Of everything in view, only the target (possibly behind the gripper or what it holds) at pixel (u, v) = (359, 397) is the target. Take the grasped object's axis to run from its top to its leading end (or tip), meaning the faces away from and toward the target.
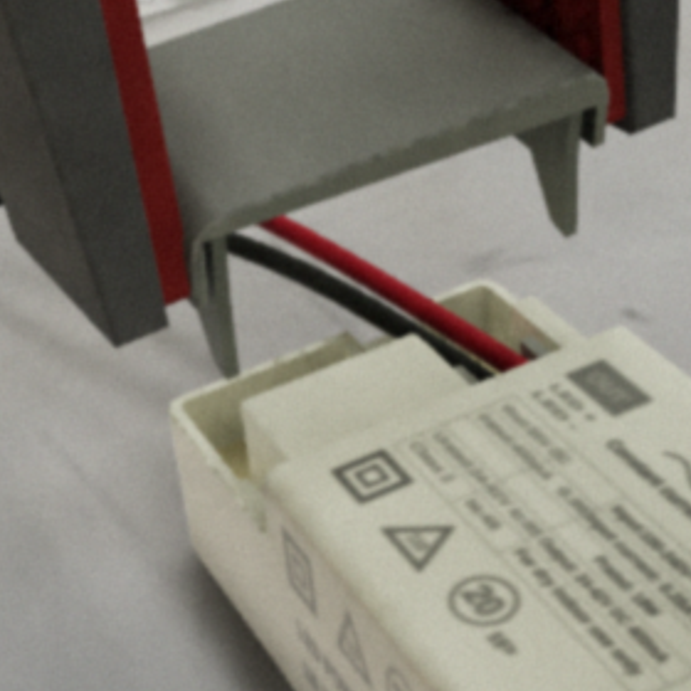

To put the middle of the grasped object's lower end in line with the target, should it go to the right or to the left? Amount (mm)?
Right, 0.1 mm

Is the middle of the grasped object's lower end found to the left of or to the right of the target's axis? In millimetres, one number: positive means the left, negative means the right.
0.1

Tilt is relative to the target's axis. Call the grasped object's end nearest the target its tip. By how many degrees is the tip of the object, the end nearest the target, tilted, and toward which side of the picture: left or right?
4° to the left

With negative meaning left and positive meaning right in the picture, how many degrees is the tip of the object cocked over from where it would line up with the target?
-4°

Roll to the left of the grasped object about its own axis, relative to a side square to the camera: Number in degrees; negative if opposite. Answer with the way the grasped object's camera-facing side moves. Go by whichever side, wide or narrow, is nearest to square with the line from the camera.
-31

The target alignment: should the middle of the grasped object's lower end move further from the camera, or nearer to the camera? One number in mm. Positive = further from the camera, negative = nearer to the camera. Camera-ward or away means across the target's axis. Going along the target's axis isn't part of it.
-0.4

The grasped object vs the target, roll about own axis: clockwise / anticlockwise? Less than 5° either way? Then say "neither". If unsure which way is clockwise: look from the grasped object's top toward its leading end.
neither

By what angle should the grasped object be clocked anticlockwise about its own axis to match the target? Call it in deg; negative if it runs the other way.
-2

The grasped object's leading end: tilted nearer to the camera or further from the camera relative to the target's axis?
Further

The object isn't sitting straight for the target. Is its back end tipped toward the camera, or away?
Toward

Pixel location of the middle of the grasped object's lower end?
(340, 236)

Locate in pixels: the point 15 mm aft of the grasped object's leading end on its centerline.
(338, 100)

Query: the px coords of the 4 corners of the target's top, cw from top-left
(235, 400), (415, 329), (486, 395), (297, 473)

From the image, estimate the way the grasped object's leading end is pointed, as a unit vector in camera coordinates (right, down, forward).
[0.09, 0.77, 0.64]

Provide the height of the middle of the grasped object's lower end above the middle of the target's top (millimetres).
18.2 mm

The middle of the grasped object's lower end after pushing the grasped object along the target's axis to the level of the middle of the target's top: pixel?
(357, 395)
